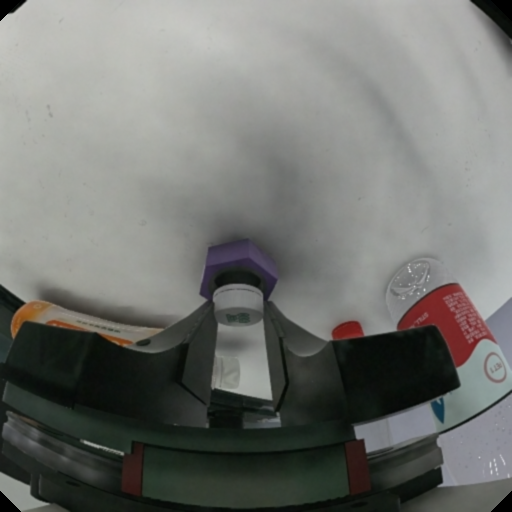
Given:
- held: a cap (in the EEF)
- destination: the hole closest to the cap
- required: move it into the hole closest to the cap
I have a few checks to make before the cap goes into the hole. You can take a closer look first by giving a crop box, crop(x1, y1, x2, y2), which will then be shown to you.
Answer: crop(180, 230, 280, 330)
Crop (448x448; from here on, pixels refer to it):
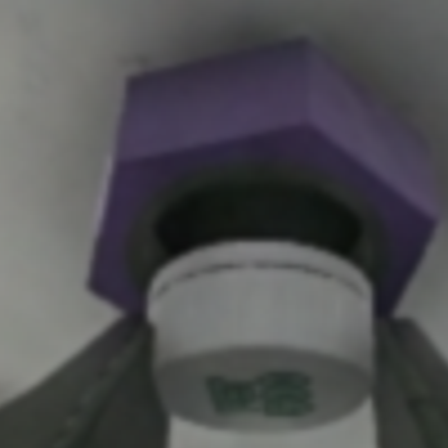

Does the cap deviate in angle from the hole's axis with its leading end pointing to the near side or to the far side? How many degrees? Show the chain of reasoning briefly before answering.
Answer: If it were straight, the cap would be seen about 49° from end-on
It's seen about 61° from end-on
Its tail end leans 61 - 49 = 12° to the far side, so its leading end points to the near side
So: 12° to the near side

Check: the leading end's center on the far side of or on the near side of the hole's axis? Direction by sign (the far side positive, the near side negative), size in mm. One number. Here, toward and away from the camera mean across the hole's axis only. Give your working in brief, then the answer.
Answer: Leading end at [260, 298], hole at [258, 260]
Gap along the axis ≈ 4.1 mm
Pushed straight in, it lands at [260, 276]
Its miss has a component of 16.1 px to the far side
Scale that way ≈ 4.91 px/mm
Offset = 16.1 / 4.91 = 3.3 mm
So: 3.3

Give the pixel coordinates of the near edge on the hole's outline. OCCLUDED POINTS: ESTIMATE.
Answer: [258, 176]

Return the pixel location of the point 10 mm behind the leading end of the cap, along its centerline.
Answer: [260, 364]

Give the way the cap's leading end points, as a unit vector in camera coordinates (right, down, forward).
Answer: [-0.03, -0.79, 0.62]

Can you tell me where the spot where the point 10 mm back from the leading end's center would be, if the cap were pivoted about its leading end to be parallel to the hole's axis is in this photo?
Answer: [260, 355]
